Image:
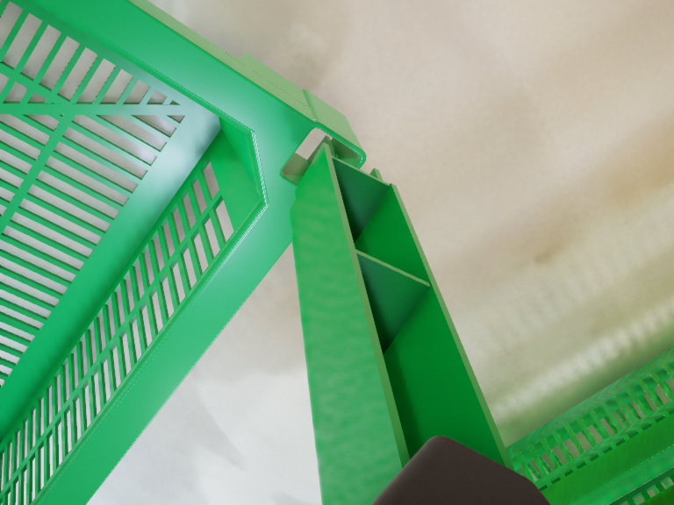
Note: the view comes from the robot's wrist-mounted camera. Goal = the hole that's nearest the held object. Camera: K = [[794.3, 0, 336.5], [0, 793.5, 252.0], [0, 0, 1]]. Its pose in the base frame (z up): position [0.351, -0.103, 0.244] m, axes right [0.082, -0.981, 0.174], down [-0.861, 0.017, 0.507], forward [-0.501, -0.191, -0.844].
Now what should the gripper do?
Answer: Tilt the held object's rear end 3° to the right and 4° away from the viewer, pivoting on its leading end. Roll it 7° clockwise, as seen from its rear end. Move the held object 1.8 mm to the left and 2.7 mm away from the viewer. Then push it straight in.
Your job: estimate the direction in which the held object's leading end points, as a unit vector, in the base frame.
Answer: [-0.04, -0.08, -1.00]
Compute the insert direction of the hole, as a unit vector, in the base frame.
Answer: [0.00, 0.00, -1.00]
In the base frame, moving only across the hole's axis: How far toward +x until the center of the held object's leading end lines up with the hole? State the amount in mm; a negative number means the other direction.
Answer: -3.2
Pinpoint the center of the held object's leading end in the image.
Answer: (335, 182)
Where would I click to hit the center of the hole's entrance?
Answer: (321, 165)
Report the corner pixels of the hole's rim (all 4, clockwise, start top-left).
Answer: (314, 125), (363, 157), (327, 203), (278, 174)
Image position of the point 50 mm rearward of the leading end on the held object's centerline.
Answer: (361, 287)
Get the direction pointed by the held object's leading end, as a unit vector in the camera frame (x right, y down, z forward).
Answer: [-0.10, -0.47, 0.87]
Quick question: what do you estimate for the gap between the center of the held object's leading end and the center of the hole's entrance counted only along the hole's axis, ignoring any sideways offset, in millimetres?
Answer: 16.8 mm
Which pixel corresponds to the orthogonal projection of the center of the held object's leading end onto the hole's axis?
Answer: (331, 194)
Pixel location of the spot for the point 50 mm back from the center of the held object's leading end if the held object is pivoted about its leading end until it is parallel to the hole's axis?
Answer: (380, 295)
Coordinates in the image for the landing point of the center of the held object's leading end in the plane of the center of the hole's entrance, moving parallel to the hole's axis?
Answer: (324, 154)
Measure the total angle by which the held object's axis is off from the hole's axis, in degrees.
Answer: 5°
